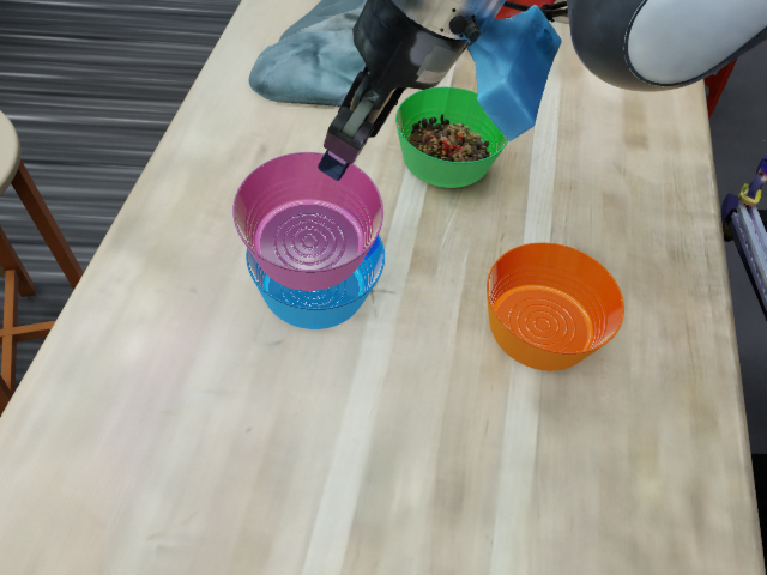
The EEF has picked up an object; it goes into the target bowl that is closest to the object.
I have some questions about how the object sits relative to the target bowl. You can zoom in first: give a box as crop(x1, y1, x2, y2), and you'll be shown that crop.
crop(160, 110, 430, 380)
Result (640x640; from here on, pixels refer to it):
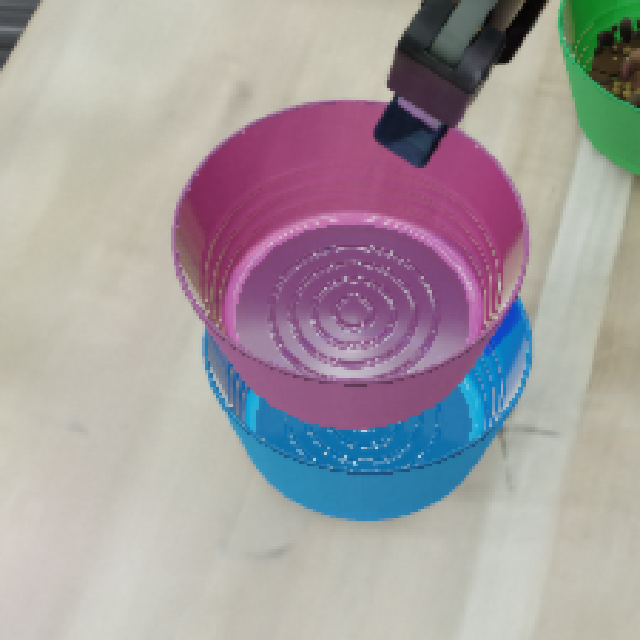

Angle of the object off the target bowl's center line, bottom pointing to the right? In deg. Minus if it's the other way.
0

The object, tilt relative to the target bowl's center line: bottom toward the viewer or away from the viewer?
away

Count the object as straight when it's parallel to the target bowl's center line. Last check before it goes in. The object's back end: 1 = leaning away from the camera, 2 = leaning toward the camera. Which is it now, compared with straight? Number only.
2
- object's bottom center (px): [353, 318]
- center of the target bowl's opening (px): [368, 340]
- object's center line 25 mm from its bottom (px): [353, 277]
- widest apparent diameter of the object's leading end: 263 px
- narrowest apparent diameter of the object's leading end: 215 px
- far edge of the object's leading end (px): [355, 214]
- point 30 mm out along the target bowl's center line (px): [370, 285]
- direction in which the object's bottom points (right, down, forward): [-0.08, 0.52, 0.85]
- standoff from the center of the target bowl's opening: 12.3 mm
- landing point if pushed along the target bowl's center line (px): [353, 340]
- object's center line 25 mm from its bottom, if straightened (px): [354, 271]
